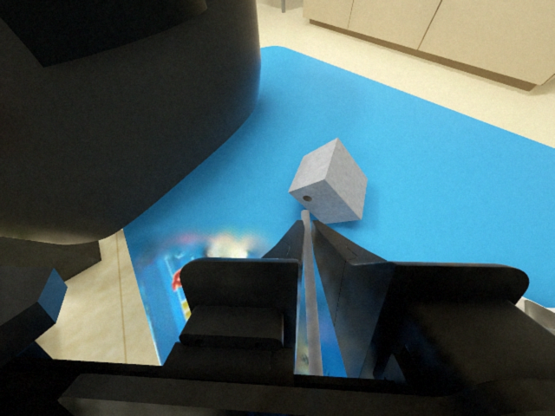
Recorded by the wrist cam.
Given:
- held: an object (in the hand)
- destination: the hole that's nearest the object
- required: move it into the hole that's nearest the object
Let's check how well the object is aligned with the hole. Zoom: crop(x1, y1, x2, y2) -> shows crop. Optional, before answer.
crop(230, 170, 330, 270)
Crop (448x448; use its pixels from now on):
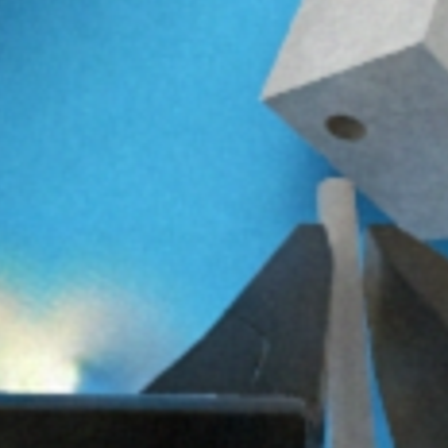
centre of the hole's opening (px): (345, 128)
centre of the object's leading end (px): (335, 186)
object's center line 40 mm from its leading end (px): (353, 433)
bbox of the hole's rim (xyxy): [325, 114, 366, 141]
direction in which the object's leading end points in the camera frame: [0.03, -0.82, 0.57]
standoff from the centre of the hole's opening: 8.9 mm
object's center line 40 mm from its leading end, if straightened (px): (254, 418)
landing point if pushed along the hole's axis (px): (350, 143)
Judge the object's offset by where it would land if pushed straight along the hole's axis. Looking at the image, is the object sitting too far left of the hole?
No
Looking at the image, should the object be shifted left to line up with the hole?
Yes
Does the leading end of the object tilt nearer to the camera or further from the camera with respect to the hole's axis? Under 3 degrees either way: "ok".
further
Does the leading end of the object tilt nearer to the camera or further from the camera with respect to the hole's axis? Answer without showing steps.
further
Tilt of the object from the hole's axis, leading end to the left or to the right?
left
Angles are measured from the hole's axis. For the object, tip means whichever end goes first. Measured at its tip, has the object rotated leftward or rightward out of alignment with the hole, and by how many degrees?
Leftward, 19°
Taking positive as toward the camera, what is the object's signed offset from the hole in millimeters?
-3.9 mm
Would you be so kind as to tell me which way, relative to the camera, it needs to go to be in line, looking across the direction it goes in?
Toward the camera
